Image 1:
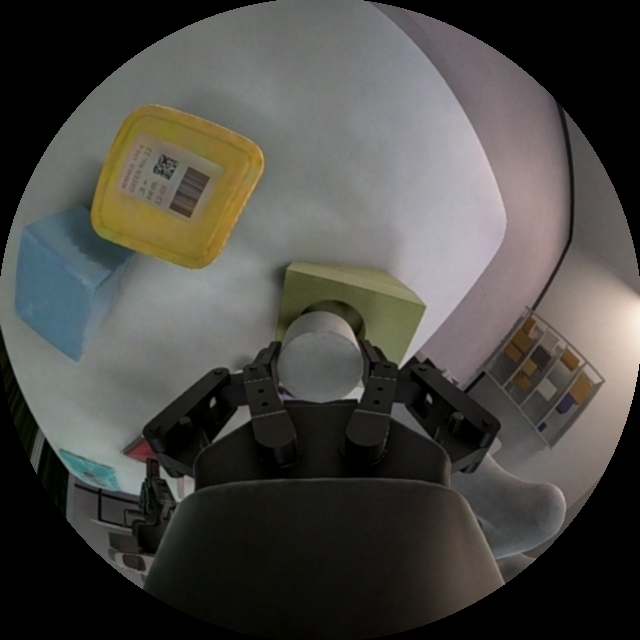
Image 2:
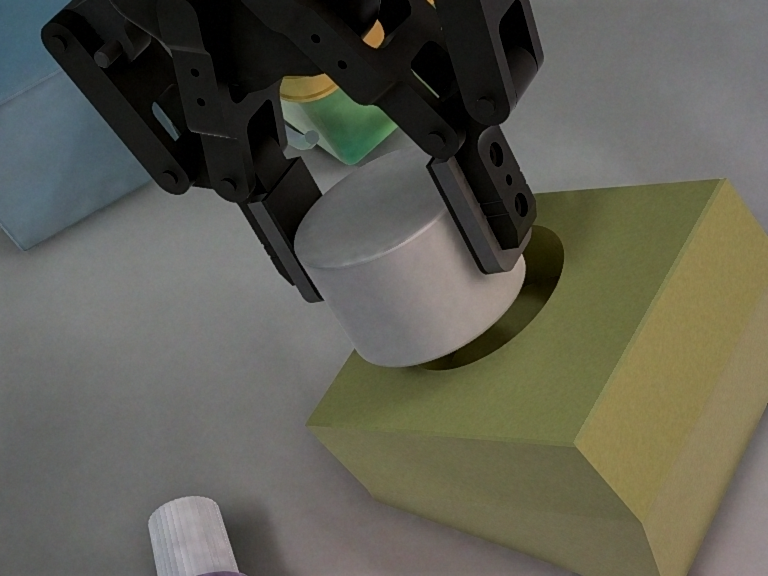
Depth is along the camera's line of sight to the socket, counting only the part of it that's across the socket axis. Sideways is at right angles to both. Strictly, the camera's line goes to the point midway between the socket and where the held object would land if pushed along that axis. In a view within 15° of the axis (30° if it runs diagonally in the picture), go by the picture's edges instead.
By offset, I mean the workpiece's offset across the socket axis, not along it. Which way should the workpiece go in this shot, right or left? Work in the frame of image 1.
It should go right.
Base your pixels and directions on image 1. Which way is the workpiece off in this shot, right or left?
It's off to the left.
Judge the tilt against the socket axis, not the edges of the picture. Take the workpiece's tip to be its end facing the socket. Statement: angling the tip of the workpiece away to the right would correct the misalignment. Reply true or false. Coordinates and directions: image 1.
true
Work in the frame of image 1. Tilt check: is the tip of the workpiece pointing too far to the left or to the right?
left
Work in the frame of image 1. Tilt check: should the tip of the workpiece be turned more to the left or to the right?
right
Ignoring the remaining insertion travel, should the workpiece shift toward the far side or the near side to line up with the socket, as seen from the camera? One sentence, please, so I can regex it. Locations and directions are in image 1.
It should shift toward the near side.
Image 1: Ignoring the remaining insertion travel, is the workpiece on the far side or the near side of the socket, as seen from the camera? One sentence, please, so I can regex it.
It is on the far side.
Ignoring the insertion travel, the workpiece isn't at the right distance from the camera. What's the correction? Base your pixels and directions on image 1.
Bring it closer to the camera.
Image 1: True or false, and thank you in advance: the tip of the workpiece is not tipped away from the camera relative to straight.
False
